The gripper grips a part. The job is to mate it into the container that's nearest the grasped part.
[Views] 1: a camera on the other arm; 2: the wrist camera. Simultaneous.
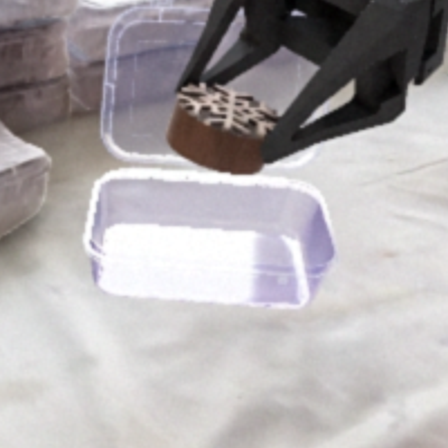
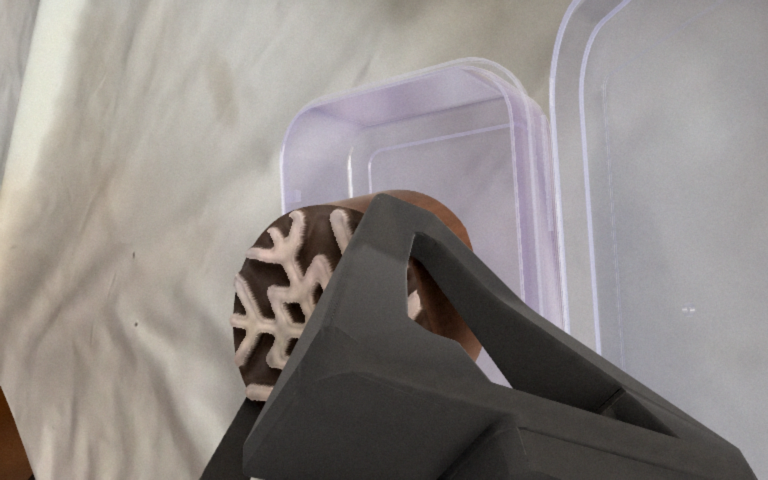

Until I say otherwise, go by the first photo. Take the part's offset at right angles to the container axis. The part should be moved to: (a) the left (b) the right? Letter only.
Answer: b
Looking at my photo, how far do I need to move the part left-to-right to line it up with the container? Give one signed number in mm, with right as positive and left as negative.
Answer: +4.3 mm
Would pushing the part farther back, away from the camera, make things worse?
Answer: Yes
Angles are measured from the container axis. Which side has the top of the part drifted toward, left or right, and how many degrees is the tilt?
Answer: Right, 8°
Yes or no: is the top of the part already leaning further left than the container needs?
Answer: no
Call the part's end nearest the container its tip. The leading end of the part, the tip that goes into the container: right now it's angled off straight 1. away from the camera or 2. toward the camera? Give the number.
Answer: 2
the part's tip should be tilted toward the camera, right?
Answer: no
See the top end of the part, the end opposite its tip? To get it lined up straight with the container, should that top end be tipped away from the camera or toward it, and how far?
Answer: Toward the camera, 3 degrees.
